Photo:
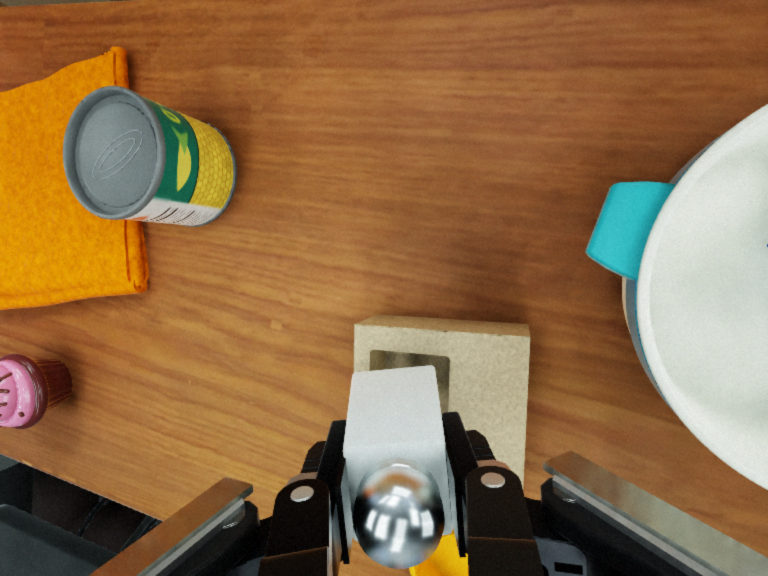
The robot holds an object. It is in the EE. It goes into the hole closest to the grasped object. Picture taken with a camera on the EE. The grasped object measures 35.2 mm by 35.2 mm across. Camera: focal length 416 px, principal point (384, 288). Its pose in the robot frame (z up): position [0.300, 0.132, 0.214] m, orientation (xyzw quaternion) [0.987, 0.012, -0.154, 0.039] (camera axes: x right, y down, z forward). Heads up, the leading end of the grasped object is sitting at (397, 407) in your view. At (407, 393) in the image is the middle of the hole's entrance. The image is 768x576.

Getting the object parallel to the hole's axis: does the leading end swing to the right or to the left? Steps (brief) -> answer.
Leading end at (397, 407)
50 mm back along its center line: (398, 471)
If it were straight, that would be at (353, 462)
The difference has a component of 43.0 px to the right
At about 3.07 px/mm, that's 43.0 / 3.07 = 14.0 mm
Its rear end leans asin(14.0 / 50) = 16° that way, so its leading end points to the left
Answer: right

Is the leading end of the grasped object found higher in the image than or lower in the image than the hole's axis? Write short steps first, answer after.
Leading end at (397, 407), hole at (407, 393)
Gap along the axis ≈ 12.4 mm
Pushed straight in, it lands at (404, 398)
Its miss has a component of 5.5 px toward the bottom of the picture
Scale that way ≈ 2.14 px/mm
Offset = 5.5 / 2.14 = 2.6 mm
Answer: lower

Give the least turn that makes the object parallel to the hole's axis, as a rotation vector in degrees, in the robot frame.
[-2, -16, 0]

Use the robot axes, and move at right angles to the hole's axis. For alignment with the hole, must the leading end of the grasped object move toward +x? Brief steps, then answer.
Move to the right ≈ 1.5 mm, along [1.00, 0.01, 0.00]
Move toward the bottom of the picture ≈ -2.6 mm, along [0.01, -1.00, 0.00]
x: 1.5 × 1.0 + -2.6 × 0.01 = 1.5 mm
Answer: yes

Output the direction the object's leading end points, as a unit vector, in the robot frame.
[-0.28, 0.03, -0.96]

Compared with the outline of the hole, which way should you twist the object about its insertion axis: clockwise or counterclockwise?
Twist it clockwise.

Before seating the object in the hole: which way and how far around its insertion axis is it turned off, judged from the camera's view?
counterclockwise 7°

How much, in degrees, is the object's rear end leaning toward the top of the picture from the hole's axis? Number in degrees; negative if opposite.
-2

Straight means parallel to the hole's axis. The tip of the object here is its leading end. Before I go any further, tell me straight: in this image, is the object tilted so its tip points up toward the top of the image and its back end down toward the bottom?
Yes

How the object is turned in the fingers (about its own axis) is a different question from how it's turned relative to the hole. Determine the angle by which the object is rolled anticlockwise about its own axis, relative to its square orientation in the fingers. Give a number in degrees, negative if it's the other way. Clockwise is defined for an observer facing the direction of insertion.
1
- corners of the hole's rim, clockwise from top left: (369, 349), (450, 356), (447, 438), (368, 426)
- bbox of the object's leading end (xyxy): [351, 364, 441, 450]
